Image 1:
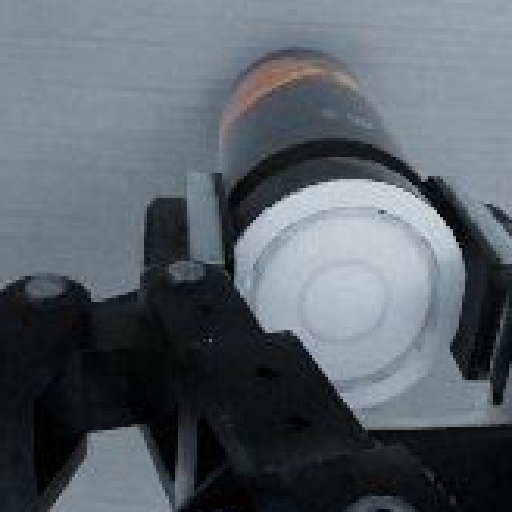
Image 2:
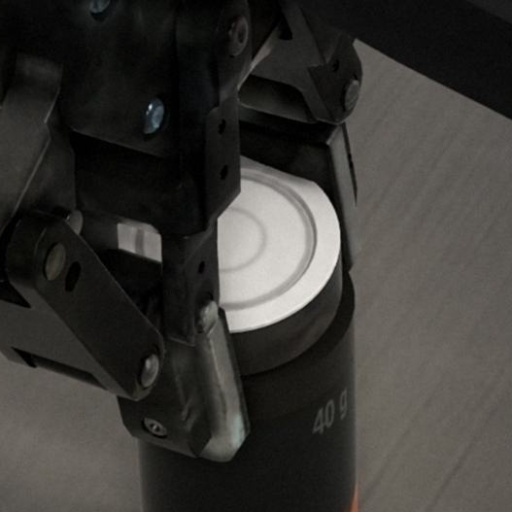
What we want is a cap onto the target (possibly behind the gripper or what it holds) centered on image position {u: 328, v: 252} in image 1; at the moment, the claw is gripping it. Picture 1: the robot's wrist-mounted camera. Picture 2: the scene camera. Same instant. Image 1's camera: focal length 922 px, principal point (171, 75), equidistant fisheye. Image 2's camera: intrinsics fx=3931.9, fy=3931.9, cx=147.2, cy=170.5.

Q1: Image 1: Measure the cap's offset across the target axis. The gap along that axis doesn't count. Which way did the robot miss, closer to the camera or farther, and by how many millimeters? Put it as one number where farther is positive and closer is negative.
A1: +2.4 mm
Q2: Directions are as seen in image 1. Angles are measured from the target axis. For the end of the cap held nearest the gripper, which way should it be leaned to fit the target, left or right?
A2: left
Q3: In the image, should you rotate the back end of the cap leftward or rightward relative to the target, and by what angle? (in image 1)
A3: Leftward, 4.3°
